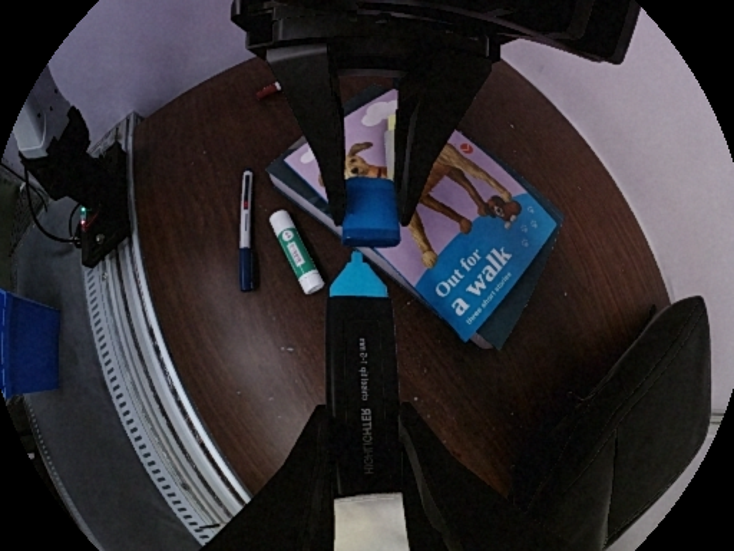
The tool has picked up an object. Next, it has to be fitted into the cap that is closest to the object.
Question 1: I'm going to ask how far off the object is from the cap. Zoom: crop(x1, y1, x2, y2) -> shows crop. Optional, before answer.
crop(290, 200, 440, 350)
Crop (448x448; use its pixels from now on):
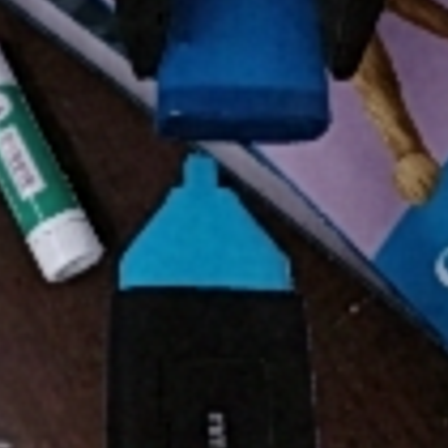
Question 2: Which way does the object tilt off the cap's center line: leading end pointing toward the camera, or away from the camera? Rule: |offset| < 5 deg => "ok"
Away
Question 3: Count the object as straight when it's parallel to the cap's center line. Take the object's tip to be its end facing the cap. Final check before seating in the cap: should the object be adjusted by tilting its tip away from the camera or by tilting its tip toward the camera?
It should be adjusted by tilting its tip 18° toward the camera.
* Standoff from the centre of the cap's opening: 4.0 mm
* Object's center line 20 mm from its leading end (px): (204, 272)
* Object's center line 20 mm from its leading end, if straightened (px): (204, 285)
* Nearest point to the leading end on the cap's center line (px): (244, 153)
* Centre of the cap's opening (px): (243, 129)
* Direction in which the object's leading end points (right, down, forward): [-0.05, -0.86, 0.50]
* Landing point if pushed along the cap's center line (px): (200, 130)
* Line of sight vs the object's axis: 55 deg
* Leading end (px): (200, 155)
